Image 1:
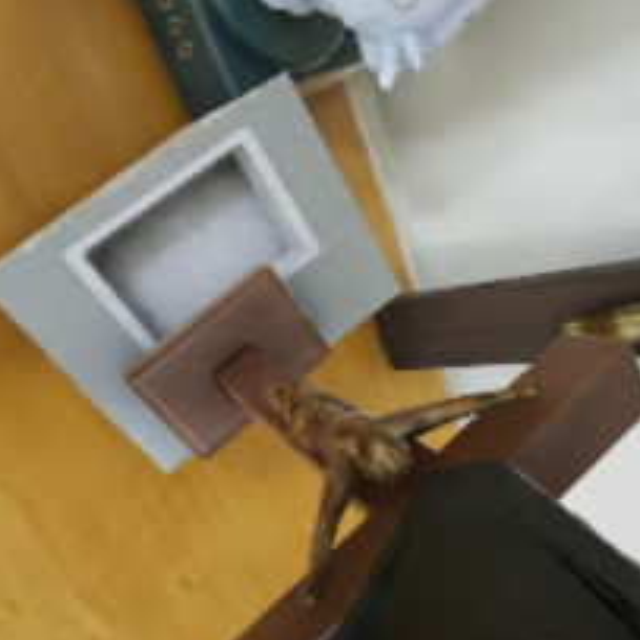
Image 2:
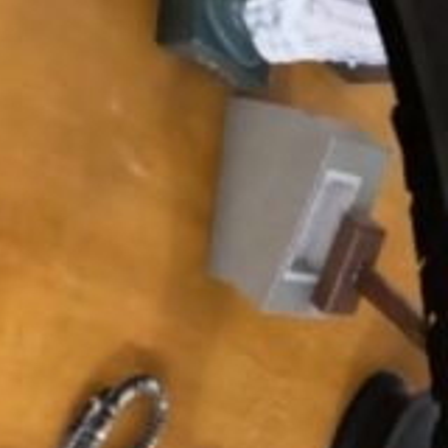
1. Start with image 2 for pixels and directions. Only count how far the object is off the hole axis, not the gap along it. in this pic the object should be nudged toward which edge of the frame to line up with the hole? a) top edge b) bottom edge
a
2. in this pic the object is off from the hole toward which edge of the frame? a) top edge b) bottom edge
b
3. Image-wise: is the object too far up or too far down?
Too far down
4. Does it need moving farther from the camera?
No.
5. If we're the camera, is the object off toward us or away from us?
away from us
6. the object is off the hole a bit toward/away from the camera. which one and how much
away, 31 mm
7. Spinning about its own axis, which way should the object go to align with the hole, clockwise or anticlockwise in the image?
It should go clockwise.
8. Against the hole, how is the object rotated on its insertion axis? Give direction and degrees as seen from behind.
Anticlockwise 2°
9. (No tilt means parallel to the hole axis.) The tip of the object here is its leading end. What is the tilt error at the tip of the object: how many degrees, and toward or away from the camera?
4° away from the camera
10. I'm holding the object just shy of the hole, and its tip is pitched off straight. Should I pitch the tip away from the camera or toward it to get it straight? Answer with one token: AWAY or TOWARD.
TOWARD
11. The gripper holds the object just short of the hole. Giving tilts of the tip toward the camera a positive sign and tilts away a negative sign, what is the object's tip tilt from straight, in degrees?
-4°
